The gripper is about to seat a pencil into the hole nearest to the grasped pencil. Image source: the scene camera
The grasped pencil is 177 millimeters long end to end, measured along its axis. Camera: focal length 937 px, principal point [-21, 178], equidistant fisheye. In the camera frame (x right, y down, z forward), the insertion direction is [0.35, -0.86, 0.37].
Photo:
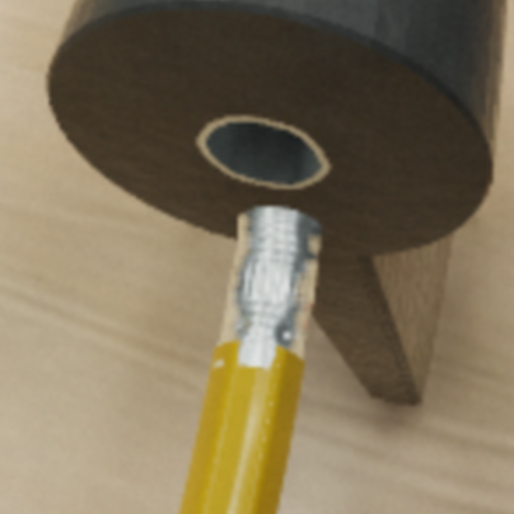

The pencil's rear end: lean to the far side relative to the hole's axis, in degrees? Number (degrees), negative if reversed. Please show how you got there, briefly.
Leading end at [280, 225]
20 mm back along its center line: [241, 444]
If it were straight, that would be at [221, 438]
The difference has a component of 0.9 px to the far side
At about 2.45 px/mm, that's 0.9 / 2.45 = 0.4 mm
Its rear end leans asin(0.4 / 20) = 1° that way, so its leading end points to the near side
Answer: 1
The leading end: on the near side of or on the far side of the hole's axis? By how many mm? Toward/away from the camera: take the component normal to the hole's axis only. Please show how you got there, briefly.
Leading end at [280, 225], hole at [263, 154]
Gap along the axis ≈ 9.2 mm
Pushed straight in, it lands at [300, 138]
Its miss has a component of 25.0 px to the near side
Scale that way ≈ 5.11 px/mm
Offset = 25.0 / 5.11 = 4.9 mm
Answer: near side, 4.9 mm
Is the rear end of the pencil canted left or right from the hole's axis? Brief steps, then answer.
Leading end at [280, 225]
20 mm back along its center line: [241, 444]
If it were straight, that would be at [221, 438]
The difference has a component of 21.1 px right
At about 11.93 px/mm, that's 21.1 / 11.93 = 1.8 mm
Its rear end leans asin(1.8 / 20) = 5° that way, so its leading end points left
Answer: right
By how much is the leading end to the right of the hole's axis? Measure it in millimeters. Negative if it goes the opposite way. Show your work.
Leading end at [280, 225], hole at [263, 154]
Gap along the axis ≈ 9.2 mm
Pushed straight in, it lands at [300, 138]
Its miss has a component of 32.7 px right
Scale that way ≈ 10.27 px/mm
Offset = 32.7 / 10.27 = 3.2 mm
Answer: 3.2
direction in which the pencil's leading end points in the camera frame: [0.26, -0.89, 0.38]
